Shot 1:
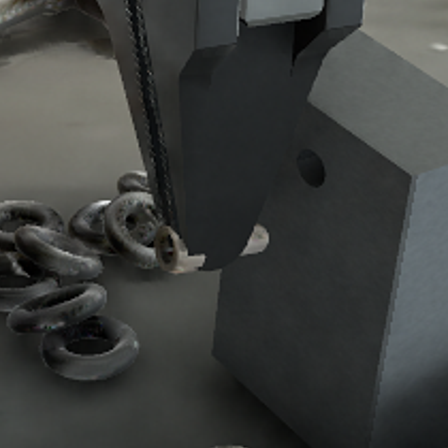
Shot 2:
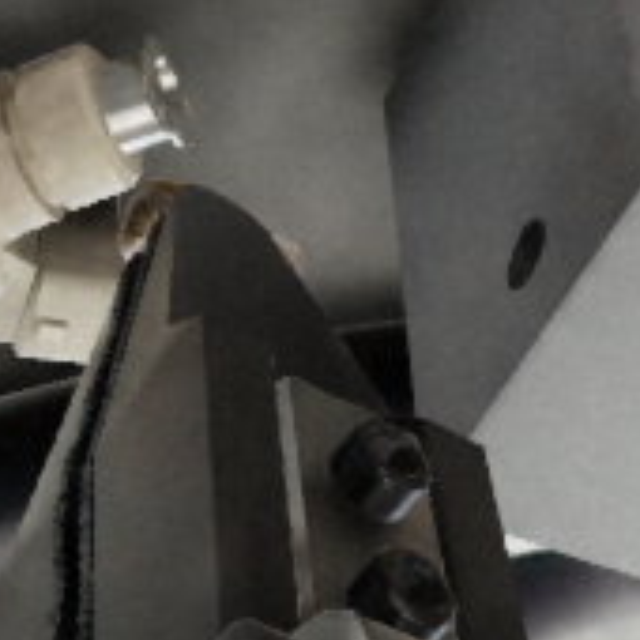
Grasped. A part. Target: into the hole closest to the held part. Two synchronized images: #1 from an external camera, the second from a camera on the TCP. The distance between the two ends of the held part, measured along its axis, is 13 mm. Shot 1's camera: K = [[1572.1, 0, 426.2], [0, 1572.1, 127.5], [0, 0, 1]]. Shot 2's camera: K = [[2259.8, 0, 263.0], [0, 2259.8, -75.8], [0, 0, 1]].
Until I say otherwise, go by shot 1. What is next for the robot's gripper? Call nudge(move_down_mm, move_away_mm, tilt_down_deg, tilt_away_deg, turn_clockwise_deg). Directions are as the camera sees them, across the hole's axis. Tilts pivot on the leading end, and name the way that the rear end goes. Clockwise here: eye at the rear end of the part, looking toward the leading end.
nudge(-6.3, 6.6, 10, 0, 0)

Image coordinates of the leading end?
[262, 236]

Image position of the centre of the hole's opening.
[311, 168]

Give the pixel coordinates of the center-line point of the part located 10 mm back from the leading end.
[191, 245]

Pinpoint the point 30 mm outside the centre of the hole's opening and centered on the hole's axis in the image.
[114, 230]

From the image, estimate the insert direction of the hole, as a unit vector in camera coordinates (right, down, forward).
[0.73, -0.23, 0.64]

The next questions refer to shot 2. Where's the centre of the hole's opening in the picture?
[526, 253]

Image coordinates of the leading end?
[293, 272]

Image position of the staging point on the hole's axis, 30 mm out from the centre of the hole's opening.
[154, 120]

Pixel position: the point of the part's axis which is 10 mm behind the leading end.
[178, 232]

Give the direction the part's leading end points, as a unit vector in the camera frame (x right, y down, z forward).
[0.84, 0.36, 0.40]

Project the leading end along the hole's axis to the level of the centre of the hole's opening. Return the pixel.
[468, 333]

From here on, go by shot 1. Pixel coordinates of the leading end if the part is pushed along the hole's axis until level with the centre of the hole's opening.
[354, 205]
